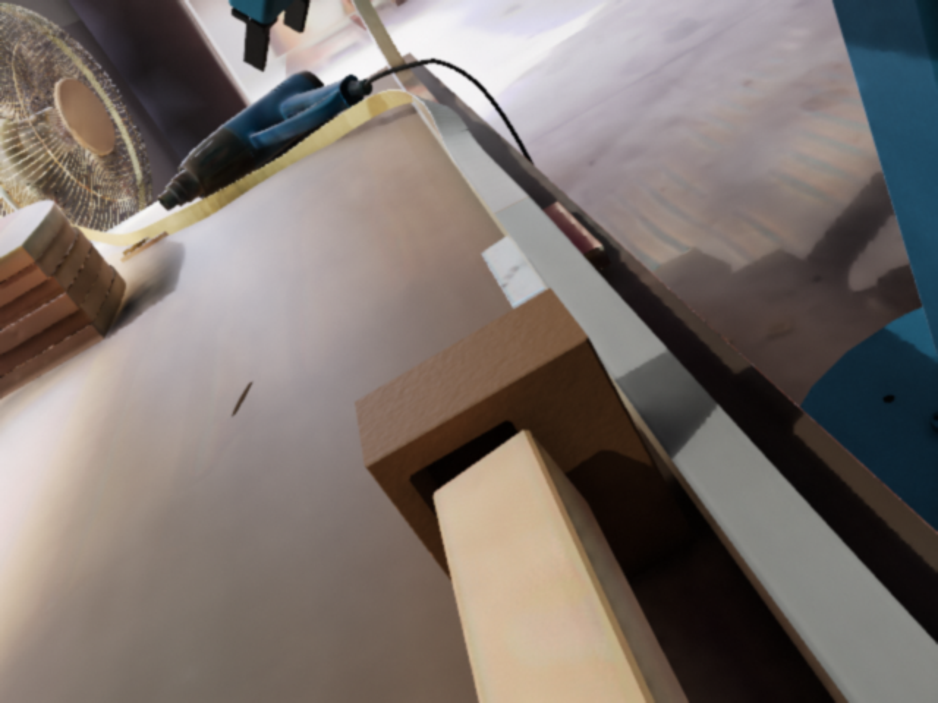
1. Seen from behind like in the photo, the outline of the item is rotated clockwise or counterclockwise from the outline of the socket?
counterclockwise
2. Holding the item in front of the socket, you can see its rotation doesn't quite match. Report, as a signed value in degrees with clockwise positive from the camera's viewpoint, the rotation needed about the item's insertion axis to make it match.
+7 degrees
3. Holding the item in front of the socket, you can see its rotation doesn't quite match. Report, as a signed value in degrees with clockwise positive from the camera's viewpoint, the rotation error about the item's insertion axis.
-7 degrees
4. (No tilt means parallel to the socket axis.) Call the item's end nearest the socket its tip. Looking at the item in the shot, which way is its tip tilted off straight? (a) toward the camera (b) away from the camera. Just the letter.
b
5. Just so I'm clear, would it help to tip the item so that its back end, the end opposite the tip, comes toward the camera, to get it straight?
No
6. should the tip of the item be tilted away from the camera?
no
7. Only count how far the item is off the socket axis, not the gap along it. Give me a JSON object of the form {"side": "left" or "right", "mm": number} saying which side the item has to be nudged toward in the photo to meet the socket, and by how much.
{"side": "left", "mm": 6}
